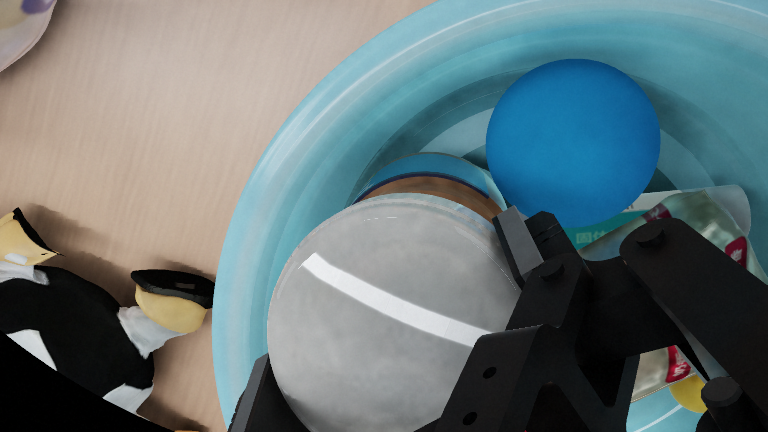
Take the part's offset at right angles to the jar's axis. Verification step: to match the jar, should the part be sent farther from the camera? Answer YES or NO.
YES
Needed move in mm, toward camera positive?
-2 mm
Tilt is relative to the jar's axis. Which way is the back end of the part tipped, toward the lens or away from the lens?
Toward the lens
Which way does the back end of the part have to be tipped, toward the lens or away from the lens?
Away from the lens
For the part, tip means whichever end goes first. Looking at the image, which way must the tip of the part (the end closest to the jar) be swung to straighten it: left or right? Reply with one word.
left
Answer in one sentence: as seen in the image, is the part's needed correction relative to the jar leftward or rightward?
Its needed correction is rightward.
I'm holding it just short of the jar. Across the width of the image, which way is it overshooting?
To the left.
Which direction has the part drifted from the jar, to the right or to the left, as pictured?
It has drifted to the left.
